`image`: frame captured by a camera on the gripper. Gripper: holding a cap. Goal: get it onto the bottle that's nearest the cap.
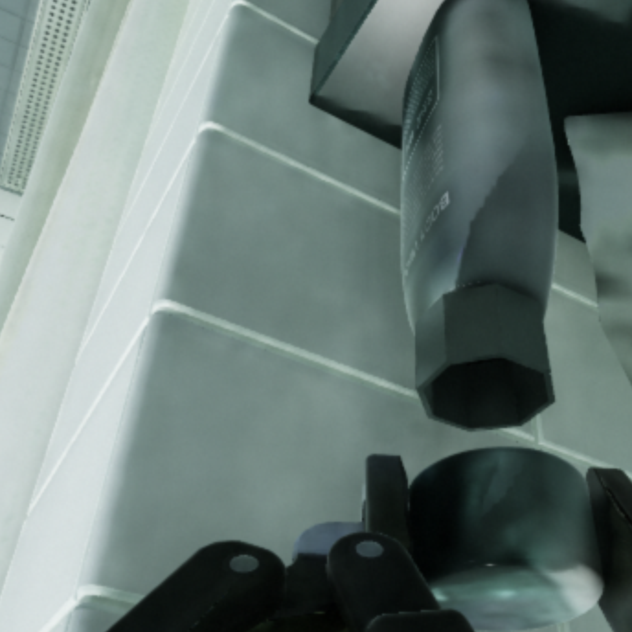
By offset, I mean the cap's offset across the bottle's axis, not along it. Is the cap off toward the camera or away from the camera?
toward the camera
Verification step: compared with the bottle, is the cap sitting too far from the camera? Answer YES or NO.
NO
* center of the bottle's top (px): (486, 395)
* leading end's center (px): (494, 488)
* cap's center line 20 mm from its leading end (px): (503, 584)
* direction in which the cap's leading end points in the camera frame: [0.05, -0.79, 0.61]
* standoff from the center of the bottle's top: 24.5 mm
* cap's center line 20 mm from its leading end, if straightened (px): (503, 584)
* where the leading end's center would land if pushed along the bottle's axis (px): (485, 389)
